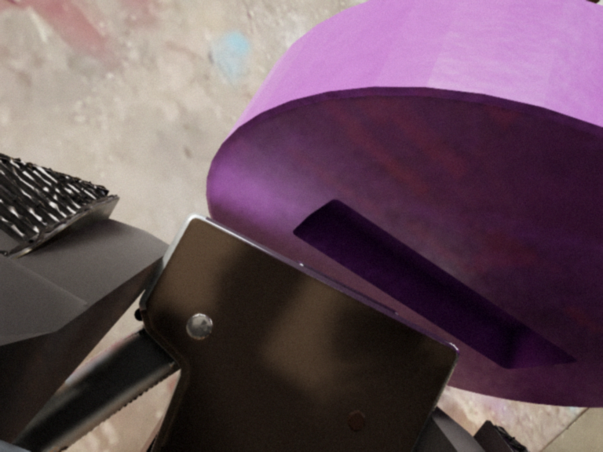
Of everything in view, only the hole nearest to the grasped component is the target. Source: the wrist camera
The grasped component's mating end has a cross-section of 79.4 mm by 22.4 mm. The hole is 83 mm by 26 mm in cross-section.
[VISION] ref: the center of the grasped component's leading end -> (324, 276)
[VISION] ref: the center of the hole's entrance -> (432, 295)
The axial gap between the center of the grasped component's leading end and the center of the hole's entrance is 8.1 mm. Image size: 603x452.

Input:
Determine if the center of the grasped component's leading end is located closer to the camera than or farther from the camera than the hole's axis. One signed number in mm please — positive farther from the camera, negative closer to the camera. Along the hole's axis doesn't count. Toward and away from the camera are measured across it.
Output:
-4.2
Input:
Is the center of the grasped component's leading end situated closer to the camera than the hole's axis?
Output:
yes
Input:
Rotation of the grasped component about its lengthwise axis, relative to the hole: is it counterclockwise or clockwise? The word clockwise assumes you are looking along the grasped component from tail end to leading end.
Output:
counterclockwise
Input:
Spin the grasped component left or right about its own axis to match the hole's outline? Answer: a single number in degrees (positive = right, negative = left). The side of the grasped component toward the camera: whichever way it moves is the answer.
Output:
6
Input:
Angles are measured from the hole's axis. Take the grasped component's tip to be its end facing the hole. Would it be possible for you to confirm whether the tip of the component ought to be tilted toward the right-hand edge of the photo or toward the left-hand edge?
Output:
It ought to be tilted toward the left-hand edge.
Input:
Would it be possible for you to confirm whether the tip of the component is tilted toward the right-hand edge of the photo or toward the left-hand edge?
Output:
It is tilted toward the right-hand edge.
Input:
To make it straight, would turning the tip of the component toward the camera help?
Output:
No
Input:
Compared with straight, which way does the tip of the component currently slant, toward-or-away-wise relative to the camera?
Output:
Toward the camera
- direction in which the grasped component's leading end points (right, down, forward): [0.43, -0.88, 0.21]
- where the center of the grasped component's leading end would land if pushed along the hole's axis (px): (335, 252)
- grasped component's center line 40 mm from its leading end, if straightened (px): (263, 420)
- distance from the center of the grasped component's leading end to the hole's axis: 29.3 mm
